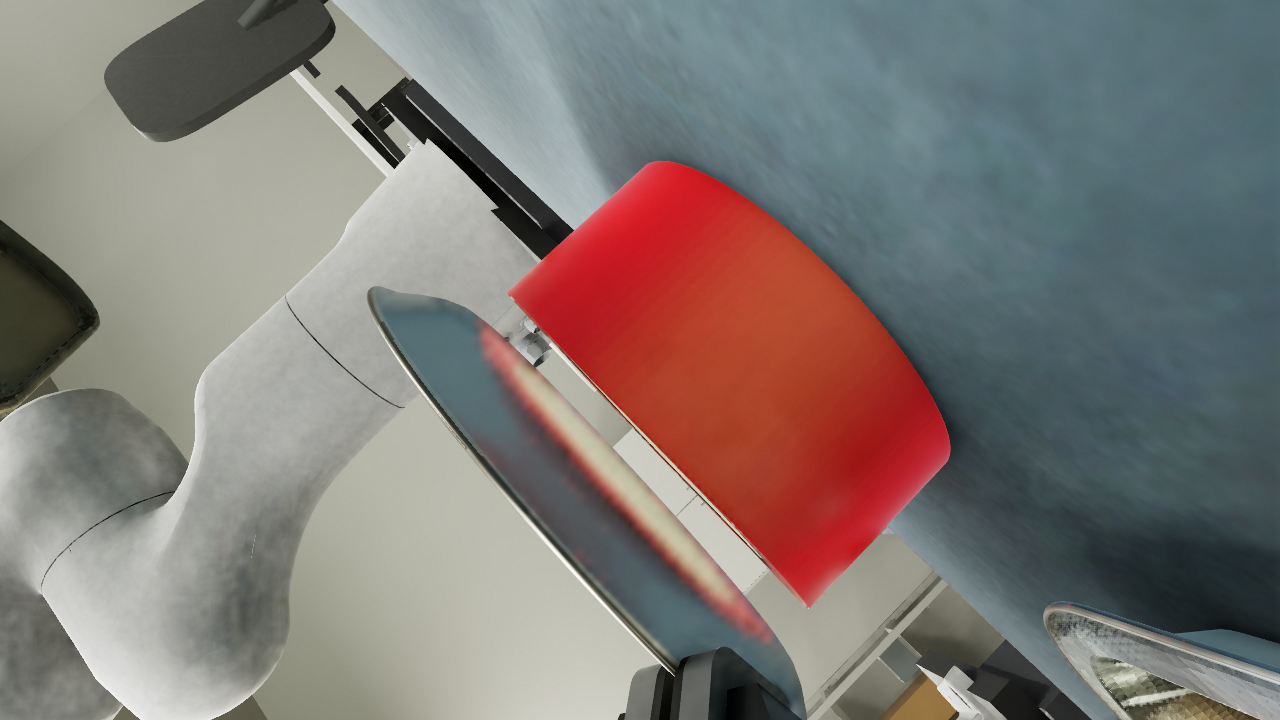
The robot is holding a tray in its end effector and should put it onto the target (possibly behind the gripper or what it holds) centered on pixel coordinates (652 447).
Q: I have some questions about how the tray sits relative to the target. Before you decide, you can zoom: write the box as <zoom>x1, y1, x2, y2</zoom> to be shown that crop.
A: <zoom>350, 130, 940, 720</zoom>
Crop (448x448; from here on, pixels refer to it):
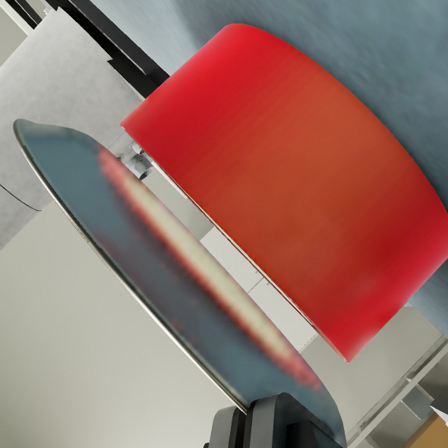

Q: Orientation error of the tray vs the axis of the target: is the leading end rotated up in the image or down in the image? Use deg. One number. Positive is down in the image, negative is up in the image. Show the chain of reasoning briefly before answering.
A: Leading end at [211, 262]
10 mm back along its center line: [187, 285]
If it were straight, that would be at [188, 285]
The difference has a component of 0.6 px up in the image
At about 3.28 px/mm, that's 0.6 / 3.28 = 0.2 mm
Its rear end leans asin(0.2 / 10) = 1° that way, so its leading end points down in the image
Final answer: 1

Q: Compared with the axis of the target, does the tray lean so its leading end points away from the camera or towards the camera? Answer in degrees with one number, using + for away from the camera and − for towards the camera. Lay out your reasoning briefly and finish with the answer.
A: If it were straight, the tray would be seen about 92° from end-on
It's seen about 93° from end-on
Its rear end leans 93 - 92 = 1° away from the camera, so its leading end points towards the camera
Final answer: -1
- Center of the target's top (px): [229, 241]
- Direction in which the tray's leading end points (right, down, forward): [0.73, -0.68, 0.06]
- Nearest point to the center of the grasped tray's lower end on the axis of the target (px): [210, 260]
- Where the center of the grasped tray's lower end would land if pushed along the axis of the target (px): [231, 243]
